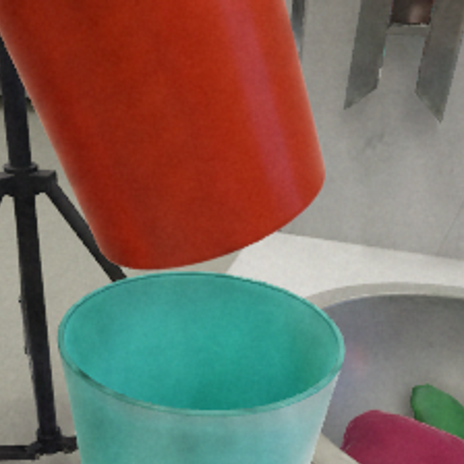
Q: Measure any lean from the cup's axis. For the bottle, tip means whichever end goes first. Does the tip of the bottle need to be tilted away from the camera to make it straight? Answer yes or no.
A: no
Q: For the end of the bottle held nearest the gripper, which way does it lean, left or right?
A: left
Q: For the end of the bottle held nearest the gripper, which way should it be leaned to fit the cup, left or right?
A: right
